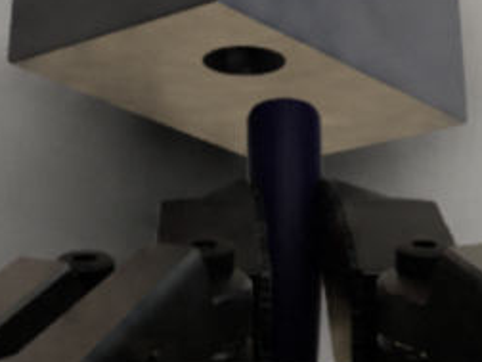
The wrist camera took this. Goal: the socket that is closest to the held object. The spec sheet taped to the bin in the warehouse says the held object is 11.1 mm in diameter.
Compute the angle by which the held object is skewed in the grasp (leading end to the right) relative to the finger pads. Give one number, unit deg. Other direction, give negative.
+1
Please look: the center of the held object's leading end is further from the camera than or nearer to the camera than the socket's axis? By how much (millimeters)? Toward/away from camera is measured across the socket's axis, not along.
nearer, 3.7 mm
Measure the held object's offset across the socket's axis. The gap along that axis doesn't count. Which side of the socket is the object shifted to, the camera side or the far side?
The camera side, 3.7 mm.
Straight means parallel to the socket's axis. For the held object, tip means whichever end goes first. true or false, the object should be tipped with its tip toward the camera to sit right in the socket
true
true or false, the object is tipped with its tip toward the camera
false
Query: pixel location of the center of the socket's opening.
[244, 61]
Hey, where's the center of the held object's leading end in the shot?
[283, 113]
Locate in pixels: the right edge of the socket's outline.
[285, 61]
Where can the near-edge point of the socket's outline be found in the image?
[243, 45]
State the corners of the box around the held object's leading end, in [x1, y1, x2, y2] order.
[247, 96, 320, 129]
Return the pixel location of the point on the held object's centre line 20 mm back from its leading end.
[286, 240]
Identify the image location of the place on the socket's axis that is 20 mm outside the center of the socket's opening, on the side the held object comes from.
[243, 186]
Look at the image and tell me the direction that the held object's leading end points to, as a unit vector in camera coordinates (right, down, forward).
[0.04, -0.80, 0.60]
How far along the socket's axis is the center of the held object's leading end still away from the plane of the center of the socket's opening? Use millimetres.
9.7 mm
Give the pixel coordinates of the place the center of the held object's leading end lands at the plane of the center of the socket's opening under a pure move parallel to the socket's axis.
[283, 52]
